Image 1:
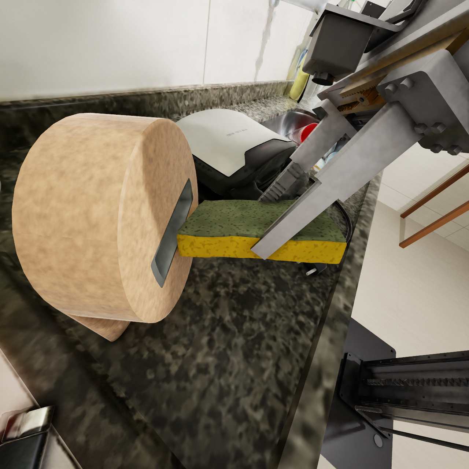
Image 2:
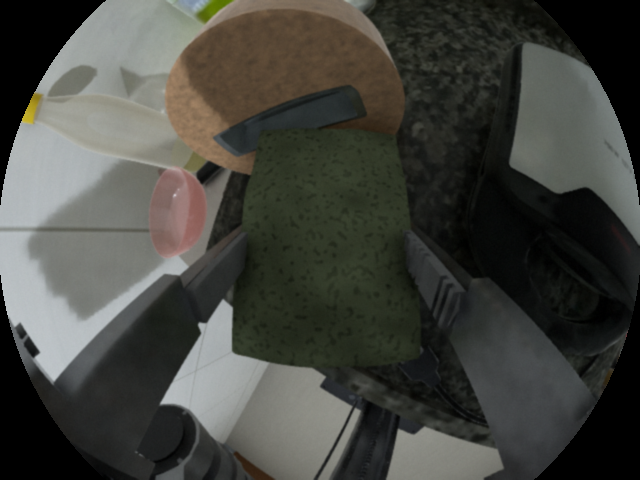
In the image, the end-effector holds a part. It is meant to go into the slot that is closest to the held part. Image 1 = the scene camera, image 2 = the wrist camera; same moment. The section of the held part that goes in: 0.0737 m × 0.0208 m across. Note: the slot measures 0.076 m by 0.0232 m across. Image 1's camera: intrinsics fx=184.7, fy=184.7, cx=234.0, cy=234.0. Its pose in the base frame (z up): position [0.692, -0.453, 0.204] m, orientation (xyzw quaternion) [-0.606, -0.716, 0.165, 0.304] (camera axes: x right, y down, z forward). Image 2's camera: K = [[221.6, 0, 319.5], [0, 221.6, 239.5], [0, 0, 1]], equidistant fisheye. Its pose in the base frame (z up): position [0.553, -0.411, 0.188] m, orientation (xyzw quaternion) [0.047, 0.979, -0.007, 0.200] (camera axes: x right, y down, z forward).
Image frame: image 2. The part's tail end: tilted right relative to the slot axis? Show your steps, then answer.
Leading end at (327,138)
50 mm back along its center line: (326,223)
If it were straight, that would be at (329,226)
The difference has a component of 3.9 px left
At about 2.21 px/mm, that's 3.9 / 2.21 = 1.8 mm
Its tail end leans asin(1.8 / 50) = 2° that way, so its leading end points right
Final answer: No
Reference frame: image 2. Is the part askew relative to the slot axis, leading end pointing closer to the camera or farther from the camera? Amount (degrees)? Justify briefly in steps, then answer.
If it were straight, the part would be seen about 51° from end-on
It's seen about 48° from end-on
Its tail end leans 51 - 48 = 3° closer to the camera, so its leading end points farther from the camera
Final answer: Farther, 3°
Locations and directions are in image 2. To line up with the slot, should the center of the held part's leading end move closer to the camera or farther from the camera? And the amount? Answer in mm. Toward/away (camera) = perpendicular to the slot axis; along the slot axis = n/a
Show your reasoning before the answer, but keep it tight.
Image 2: leading end at (327,138), slot at (281,124)
Image 1: leading end at (192,222), slot at (177,224)
Let g be the gap along the axis, d the offset away from image 2's camera, and s the offset to the right in image 2
s ≈ 24.7 mm
In image 2 it looks 5.1 mm out along the axis: 0.74 g + 0.66 d - 0.09 s = 5.1
In image 1 it looks -2.4 mm across the axis (down is positive): 0.94 d - 0.35 s = -2.4
Solving: g = 4.0 mm, d = 6.6 mm
Final answer: Closer, 6.6 mm
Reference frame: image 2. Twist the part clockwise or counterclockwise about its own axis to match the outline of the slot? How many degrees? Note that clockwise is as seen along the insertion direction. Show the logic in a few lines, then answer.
Across its leading end, its midline runs from (262,141) to (392,140)
Matched to the slot, that would run from (272,154) to (393,124)
So it's rolled about 21° clockwise
Final answer: Counterclockwise, 21°
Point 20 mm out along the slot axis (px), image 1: (205,226)
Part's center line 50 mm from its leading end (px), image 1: (251,224)
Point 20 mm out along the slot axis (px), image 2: (278,154)
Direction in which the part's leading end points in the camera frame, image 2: [0.02, -0.96, 0.28]
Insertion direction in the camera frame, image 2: [-0.01, -0.98, 0.22]
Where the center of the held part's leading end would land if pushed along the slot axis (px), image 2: (327,133)
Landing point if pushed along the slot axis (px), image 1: (187,222)
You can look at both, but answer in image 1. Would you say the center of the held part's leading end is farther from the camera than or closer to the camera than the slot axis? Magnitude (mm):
Farther, 25.5 mm
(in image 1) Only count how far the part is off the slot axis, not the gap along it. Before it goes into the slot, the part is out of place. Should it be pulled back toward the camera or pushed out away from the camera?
Pulled back
